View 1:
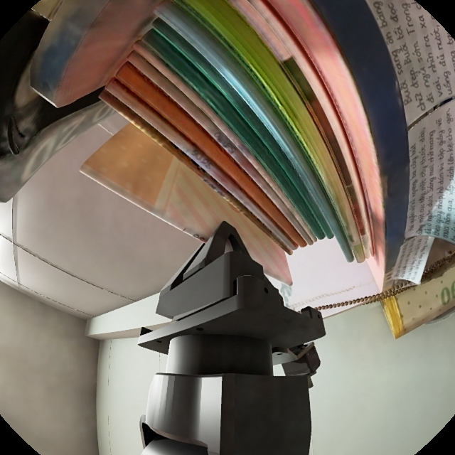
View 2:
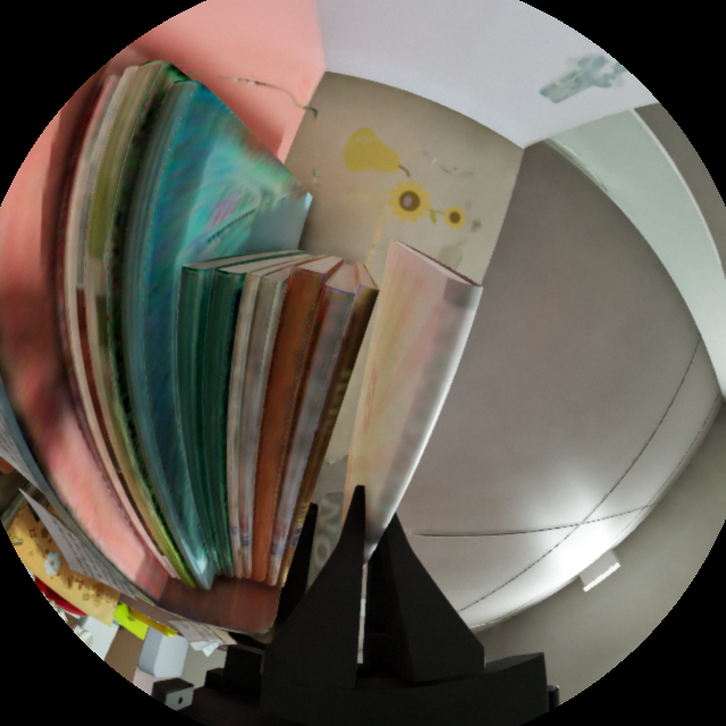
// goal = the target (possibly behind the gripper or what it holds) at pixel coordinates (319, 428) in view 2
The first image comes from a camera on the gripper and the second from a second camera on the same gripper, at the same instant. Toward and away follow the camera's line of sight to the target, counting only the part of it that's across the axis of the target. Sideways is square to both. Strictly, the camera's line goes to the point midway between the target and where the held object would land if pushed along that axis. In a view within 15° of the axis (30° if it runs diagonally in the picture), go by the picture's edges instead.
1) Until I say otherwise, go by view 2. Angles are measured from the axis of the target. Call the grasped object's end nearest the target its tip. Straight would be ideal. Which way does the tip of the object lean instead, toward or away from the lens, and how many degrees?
Away from the lens, 7°
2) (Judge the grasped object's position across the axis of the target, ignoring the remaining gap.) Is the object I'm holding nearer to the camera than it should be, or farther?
It's nearer than it should be.
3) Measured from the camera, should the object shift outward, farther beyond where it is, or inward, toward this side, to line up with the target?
Outward
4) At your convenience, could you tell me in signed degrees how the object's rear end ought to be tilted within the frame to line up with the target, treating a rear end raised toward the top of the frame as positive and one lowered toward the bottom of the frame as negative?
-5°
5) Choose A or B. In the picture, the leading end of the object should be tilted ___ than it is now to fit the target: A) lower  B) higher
B
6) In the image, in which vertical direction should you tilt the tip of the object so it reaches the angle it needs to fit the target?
Up
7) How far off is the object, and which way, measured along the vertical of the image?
3 mm toward the top
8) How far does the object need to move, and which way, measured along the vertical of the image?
3 mm toward the bottom
